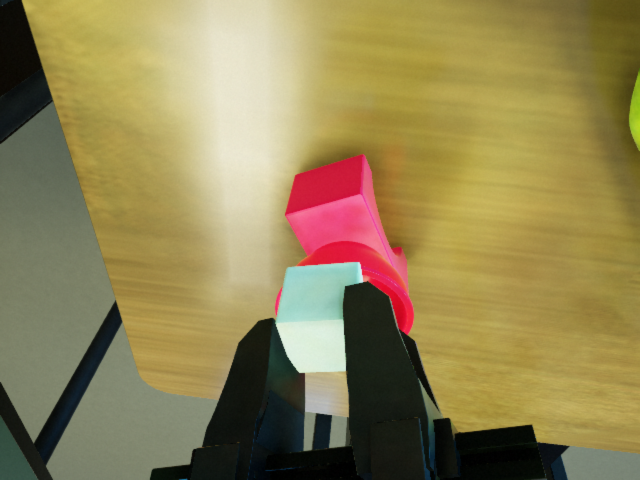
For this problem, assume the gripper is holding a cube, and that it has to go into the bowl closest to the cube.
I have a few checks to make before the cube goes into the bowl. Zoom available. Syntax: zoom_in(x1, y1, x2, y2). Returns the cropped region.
zoom_in(220, 150, 500, 430)
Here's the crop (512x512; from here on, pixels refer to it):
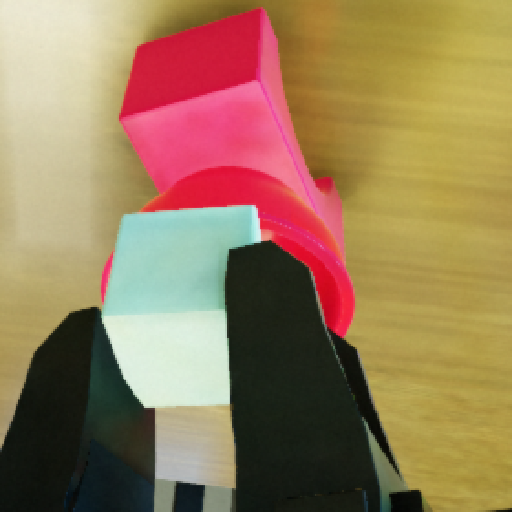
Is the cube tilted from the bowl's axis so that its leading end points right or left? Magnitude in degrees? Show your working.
Leading end at (199, 255)
20 mm back along its center line: (190, 346)
If it were straight, that would be at (188, 347)
The difference has a component of 1.8 px right
At about 6.32 px/mm, that's 1.8 / 6.32 = 0.3 mm
Its rear end leans asin(0.3 / 20) = 1° that way, so its leading end points left
Answer: left, 1 deg
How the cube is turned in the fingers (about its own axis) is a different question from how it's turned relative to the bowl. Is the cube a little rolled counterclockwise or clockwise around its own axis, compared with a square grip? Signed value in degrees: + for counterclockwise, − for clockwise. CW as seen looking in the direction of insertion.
-12
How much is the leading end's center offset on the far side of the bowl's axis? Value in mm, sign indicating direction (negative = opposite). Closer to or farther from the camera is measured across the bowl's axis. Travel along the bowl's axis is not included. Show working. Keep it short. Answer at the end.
Leading end at (199, 255), bowl at (225, 305)
Gap along the axis ≈ 0.8 mm
Pushed straight in, it lands at (199, 252)
Its miss has a component of 50.2 px towards the camera
Scale that way ≈ 3.72 px/mm
Offset = 50.2 / 3.72 = 13.5 mm
Answer: -13.5
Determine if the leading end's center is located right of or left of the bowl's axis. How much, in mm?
left, 5.6 mm
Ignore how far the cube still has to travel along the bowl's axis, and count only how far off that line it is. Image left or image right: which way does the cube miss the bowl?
Image left
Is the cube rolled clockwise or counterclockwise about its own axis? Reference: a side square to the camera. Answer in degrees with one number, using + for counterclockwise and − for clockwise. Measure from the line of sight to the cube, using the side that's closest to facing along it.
14
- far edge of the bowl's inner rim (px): (217, 374)
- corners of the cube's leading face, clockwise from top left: (120, 211), (255, 200), (272, 297), (149, 304)
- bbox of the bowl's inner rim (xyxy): [112, 224, 341, 375]
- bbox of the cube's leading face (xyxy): [120, 200, 272, 304]
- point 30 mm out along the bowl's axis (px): (213, 449)
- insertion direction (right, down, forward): [0.10, -0.65, 0.76]
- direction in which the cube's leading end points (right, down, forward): [0.09, -0.64, 0.76]
